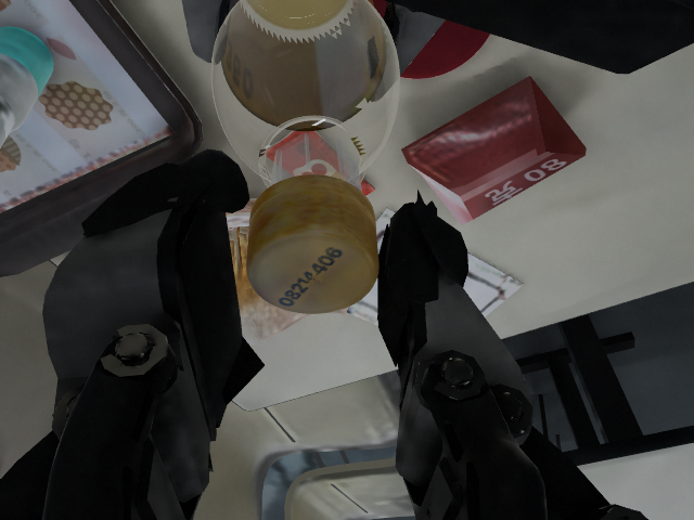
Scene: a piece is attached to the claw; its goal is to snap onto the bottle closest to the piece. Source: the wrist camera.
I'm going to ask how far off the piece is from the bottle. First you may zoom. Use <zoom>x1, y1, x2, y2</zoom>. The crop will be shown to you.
<zoom>190, 60, 410, 280</zoom>
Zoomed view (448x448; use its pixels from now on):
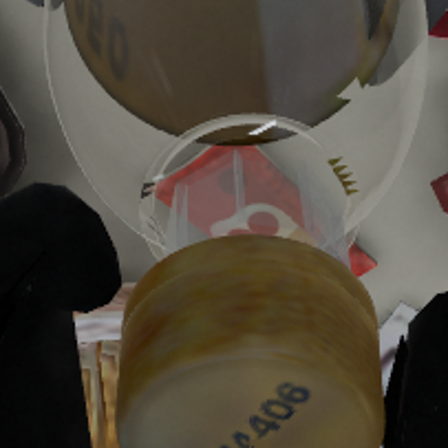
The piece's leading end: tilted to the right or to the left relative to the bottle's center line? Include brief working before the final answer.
Leading end at (250, 330)
10 mm back along its center line: (251, 394)
If it were straight, that would be at (254, 392)
The difference has a component of 3.4 px to the left
At about 9.19 px/mm, that's 3.4 / 9.19 = 0.4 mm
Its tail end leans asin(0.4 / 10) = 2° that way, so its leading end points to the right
So: Right
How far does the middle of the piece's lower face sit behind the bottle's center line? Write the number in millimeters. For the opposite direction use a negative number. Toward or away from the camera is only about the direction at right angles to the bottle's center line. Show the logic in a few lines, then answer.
Leading end at (250, 330), bottle at (258, 287)
Gap along the axis ≈ 13.6 mm
Pushed straight on, it lands at (246, 256)
Its miss has a component of 32.3 px toward the viewer
Scale that way ≈ 6.25 px/mm
Offset = 32.3 / 6.25 = 5.2 mm
So: -5.2
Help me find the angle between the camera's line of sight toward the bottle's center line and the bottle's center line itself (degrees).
40°
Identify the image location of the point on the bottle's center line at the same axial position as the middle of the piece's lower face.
(263, 362)
